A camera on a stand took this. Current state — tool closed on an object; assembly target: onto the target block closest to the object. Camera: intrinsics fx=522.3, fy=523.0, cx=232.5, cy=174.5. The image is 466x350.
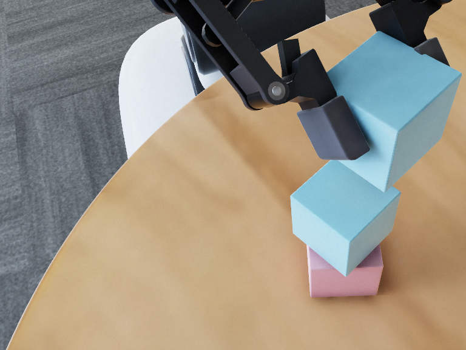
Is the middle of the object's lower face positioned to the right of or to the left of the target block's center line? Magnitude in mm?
right, 8.9 mm
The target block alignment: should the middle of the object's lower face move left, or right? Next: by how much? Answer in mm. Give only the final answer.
left, 8.9 mm
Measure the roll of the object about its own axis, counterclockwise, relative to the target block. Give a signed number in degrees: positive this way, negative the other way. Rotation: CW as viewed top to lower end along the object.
0.0
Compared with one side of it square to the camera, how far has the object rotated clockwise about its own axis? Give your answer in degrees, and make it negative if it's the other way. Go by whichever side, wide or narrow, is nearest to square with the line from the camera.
31.0
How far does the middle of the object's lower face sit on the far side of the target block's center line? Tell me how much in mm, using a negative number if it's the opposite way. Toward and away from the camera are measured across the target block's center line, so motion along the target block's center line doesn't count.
3.0
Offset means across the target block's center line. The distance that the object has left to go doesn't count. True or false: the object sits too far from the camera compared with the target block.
True
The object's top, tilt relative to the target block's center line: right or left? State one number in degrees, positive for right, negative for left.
0.8
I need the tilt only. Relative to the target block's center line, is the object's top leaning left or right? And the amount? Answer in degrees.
right, 0.8 degrees
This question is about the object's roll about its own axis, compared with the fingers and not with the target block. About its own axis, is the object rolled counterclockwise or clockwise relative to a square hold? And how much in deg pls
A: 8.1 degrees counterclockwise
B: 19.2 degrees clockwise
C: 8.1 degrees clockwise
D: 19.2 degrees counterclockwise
A
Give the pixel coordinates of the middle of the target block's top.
(345,193)
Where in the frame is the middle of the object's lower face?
(376,141)
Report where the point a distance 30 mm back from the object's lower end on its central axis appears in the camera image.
(387,76)
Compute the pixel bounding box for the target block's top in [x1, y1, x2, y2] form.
[289, 149, 402, 243]
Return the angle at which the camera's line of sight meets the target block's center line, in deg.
33.3 degrees
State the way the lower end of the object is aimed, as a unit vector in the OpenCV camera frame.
[0.11, 0.58, 0.81]
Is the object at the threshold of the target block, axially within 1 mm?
no
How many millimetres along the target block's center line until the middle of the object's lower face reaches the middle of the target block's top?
29.5 mm
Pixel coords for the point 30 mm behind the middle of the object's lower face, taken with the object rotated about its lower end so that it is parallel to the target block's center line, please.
(386,77)
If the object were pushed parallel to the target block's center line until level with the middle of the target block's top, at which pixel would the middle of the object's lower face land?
(369,190)
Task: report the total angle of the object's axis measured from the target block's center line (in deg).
0.9 degrees
